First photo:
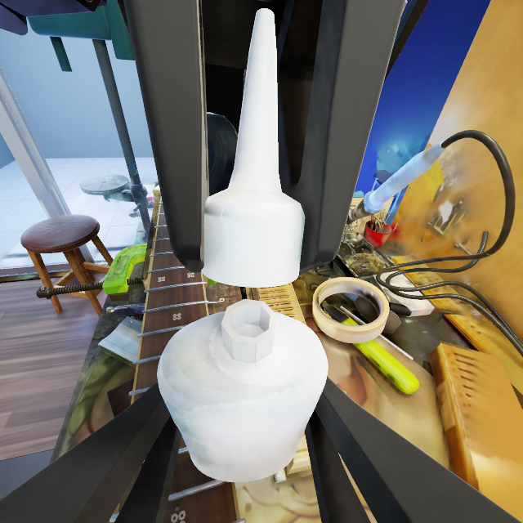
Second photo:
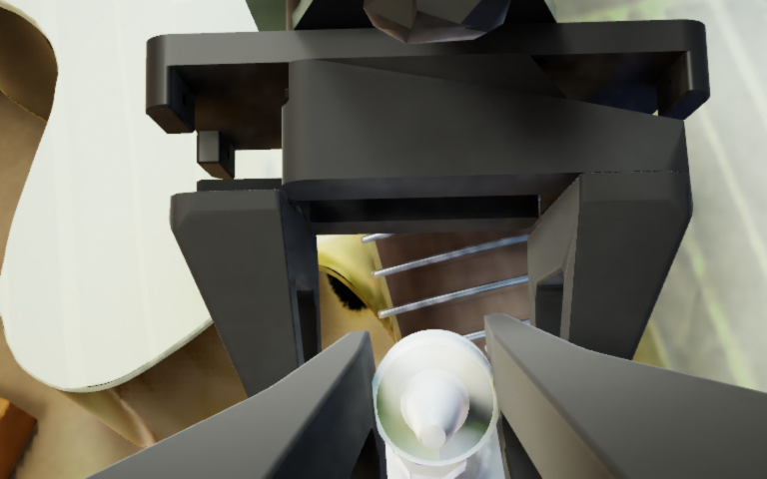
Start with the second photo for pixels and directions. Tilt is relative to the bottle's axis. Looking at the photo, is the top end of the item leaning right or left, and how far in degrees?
Left, 1.6°

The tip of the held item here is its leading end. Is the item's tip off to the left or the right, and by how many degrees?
The right, 1.6°

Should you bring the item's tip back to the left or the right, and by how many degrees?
The left, 1.6°

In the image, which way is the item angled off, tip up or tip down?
Tip up

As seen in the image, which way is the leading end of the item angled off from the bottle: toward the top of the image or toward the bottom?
top

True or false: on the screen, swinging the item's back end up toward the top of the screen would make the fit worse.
False

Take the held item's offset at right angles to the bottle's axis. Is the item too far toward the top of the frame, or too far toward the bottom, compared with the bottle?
Too far toward the top
